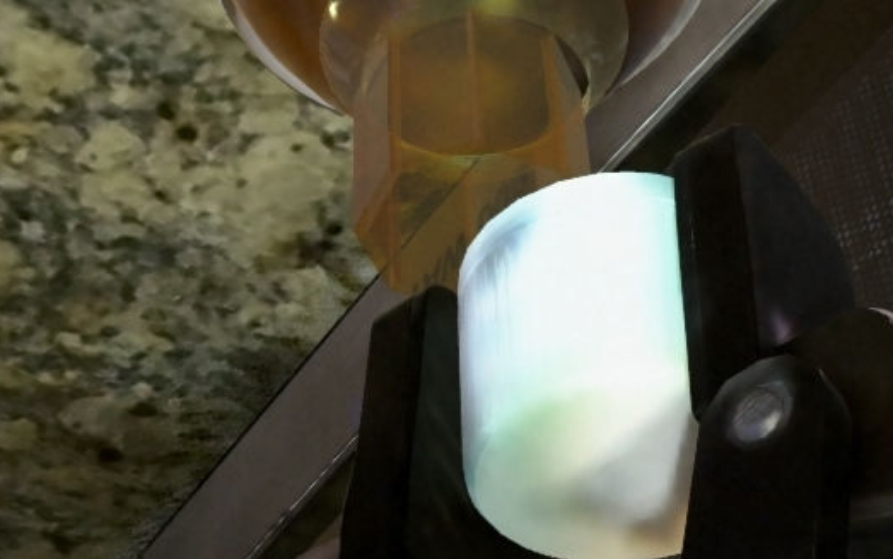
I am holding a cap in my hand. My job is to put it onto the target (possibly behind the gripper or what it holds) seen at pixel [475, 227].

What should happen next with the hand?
Tilt the cap's rear end 3° to the near side, pivoting on its leading end. Shift the cap 13.2 mm left and 2.7 mm to the far side. Then slide it straight on.
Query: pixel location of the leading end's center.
(611, 278)
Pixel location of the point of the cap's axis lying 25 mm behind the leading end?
(639, 484)
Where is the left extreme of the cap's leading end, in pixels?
(457, 294)
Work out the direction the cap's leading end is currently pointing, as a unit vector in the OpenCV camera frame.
[-0.13, -0.69, 0.71]
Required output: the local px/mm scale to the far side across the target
6.9
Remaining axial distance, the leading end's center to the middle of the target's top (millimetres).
11.9 mm
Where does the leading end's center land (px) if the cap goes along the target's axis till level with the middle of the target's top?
(600, 197)
